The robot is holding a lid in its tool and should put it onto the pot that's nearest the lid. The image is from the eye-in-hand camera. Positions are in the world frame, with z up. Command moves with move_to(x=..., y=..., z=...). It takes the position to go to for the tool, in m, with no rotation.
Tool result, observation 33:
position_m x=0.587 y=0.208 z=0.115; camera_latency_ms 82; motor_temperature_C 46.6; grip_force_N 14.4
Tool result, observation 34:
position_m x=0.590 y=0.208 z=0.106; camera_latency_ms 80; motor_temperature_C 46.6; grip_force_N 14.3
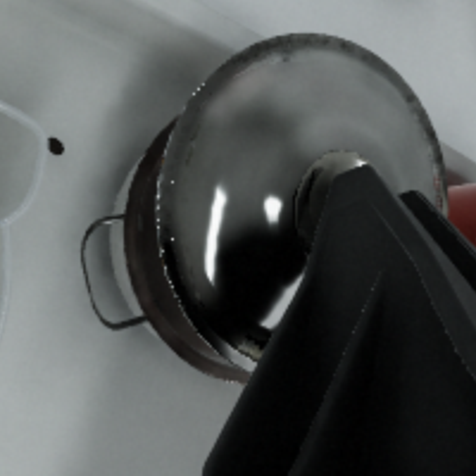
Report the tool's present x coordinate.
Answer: 0.590 m

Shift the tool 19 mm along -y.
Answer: move_to(x=0.590, y=0.189, z=0.106)

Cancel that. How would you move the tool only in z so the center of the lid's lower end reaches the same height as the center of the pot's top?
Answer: move_to(x=0.590, y=0.208, z=0.060)
